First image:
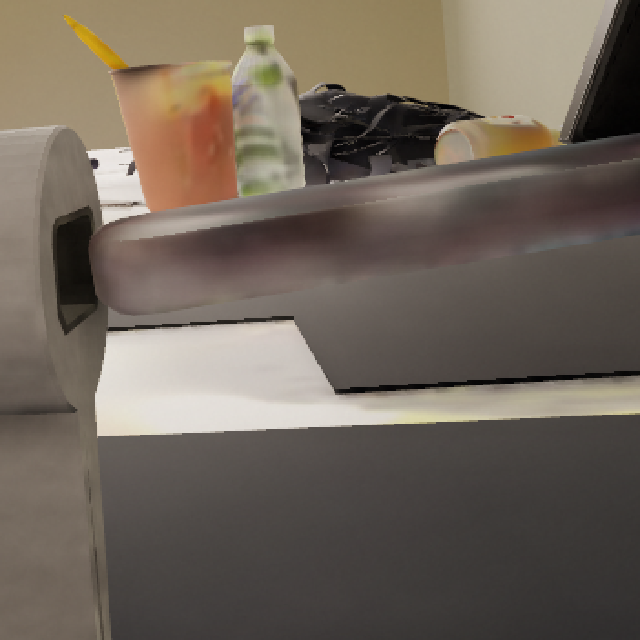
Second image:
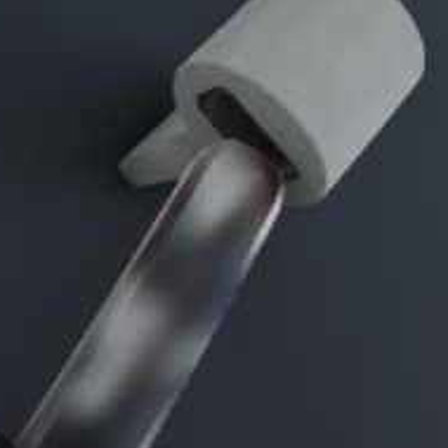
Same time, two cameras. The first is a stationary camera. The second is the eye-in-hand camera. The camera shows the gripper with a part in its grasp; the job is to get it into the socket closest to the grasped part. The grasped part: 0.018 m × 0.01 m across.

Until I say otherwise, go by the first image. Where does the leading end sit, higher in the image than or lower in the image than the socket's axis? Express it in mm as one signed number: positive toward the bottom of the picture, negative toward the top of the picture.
0.5
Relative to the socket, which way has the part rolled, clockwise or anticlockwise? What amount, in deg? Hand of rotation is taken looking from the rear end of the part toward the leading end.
anticlockwise, 9°
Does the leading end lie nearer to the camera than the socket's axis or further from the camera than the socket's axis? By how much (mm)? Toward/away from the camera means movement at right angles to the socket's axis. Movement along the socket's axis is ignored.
further, 3.6 mm
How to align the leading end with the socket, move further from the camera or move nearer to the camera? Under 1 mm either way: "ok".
nearer
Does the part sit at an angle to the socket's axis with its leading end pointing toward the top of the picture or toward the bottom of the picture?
down
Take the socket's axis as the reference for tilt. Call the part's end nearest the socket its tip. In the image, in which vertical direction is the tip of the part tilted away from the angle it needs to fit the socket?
Down
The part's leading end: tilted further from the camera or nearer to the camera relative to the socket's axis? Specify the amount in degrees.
nearer, 11°
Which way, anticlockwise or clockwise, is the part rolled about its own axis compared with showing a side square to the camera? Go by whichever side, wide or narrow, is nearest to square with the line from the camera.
anticlockwise
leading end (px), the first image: [91, 270]
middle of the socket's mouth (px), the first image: [77, 266]
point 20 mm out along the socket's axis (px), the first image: [231, 258]
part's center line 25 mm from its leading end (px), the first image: [277, 239]
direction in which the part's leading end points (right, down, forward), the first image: [-0.99, 0.16, -0.01]
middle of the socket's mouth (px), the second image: [246, 137]
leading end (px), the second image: [252, 155]
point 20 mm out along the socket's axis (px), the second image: [177, 208]
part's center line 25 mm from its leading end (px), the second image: [191, 262]
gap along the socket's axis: 1.0 mm
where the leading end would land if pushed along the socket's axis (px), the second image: [255, 151]
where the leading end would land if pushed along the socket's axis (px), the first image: [84, 270]
